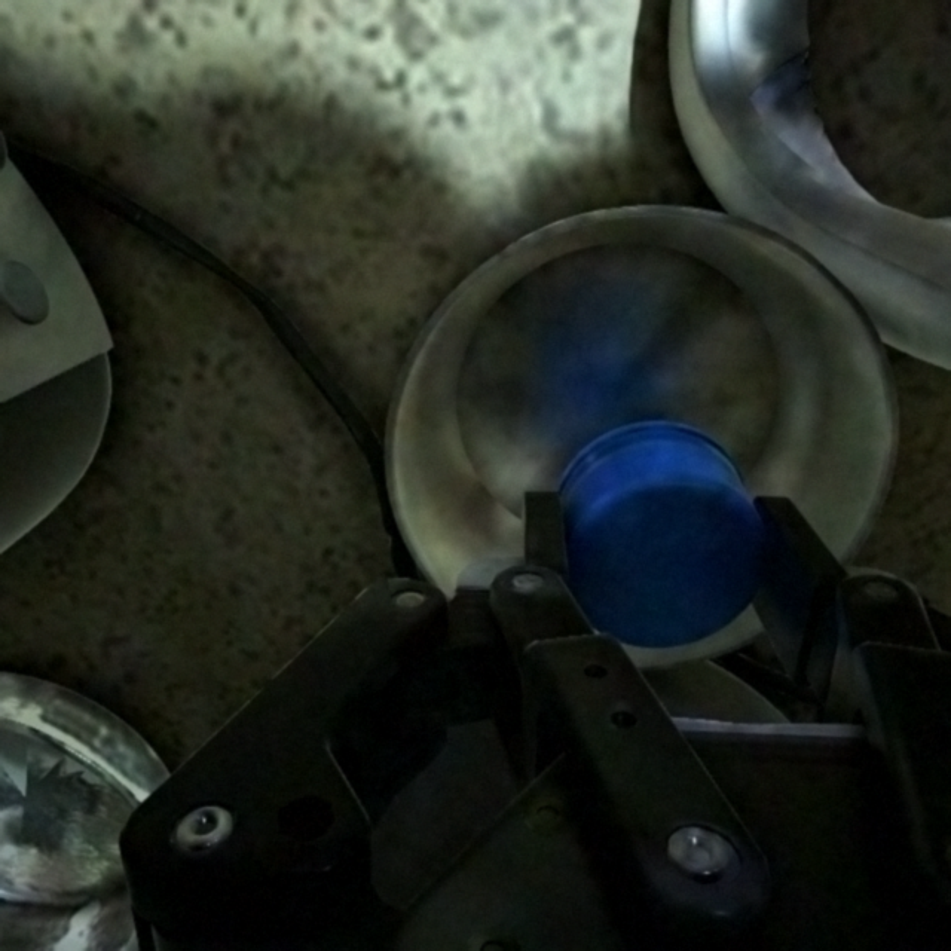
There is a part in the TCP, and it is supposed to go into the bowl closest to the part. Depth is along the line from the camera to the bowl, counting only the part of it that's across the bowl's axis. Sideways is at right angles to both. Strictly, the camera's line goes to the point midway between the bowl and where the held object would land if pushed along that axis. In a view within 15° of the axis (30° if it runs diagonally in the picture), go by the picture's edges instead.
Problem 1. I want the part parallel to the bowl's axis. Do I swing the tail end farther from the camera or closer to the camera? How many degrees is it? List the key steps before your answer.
If it were straight, the part would be seen about 29° from end-on
It's seen about 29° from end-on
Its tail end leans 29 - 29 = 0°
Final answer: 0 degrees
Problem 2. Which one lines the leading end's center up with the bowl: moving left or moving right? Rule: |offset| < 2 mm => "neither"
neither
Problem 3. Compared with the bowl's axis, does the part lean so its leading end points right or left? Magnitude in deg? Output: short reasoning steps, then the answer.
Leading end at (646, 508)
20 mm back along its center line: (660, 554)
If it were straight, that would be at (661, 553)
The difference has a component of 0.6 px left
At about 5.08 px/mm, that's 0.6 / 5.08 = 0.1 mm
Its tail end leans asin(0.1 / 20) = 0° that way
Final answer: 0 degrees
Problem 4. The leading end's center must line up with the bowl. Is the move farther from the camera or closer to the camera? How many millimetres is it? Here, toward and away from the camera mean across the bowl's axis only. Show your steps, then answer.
Leading end at (646, 508), bowl at (635, 470)
Gap along the axis ≈ 1.8 mm
Pushed straight in, it lands at (645, 504)
Its miss has a component of 35.4 px farther from the camera
Scale that way ≈ 4.0 px/mm
Offset = 35.4 / 4.0 = 8.8 mm
Final answer: 8.8 mm closer
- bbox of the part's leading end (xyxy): [553, 420, 743, 587]
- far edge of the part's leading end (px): (670, 584)
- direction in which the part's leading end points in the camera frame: [0.06, -0.43, 0.90]
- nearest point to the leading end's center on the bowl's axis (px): (636, 474)
